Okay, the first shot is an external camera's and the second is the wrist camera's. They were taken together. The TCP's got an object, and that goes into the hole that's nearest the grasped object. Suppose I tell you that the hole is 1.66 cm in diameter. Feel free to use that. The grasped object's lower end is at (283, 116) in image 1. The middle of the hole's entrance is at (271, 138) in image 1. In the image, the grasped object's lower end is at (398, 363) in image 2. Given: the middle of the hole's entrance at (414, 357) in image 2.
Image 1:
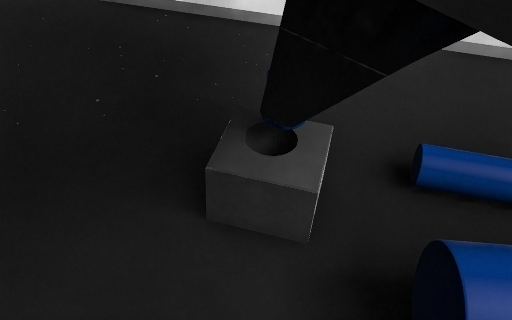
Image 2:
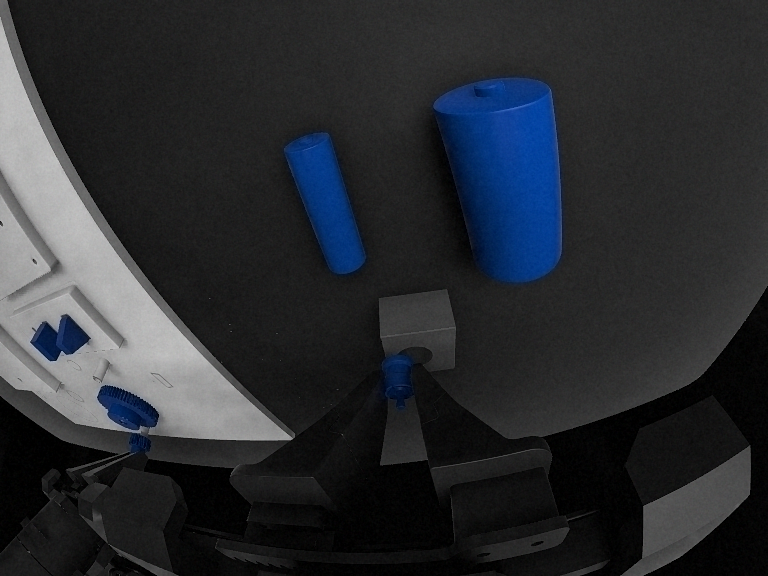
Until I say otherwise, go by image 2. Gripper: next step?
Shift the object 7.5 mm to the right and 1.7 mm further from the camera. Then slide it straight in.
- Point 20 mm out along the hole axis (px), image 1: (276, 83)
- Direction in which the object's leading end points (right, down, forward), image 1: [-0.07, 0.75, 0.66]
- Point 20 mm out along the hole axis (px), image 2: (418, 396)
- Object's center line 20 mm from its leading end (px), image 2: (400, 403)
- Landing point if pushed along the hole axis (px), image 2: (397, 356)
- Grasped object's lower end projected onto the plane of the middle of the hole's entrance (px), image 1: (282, 125)
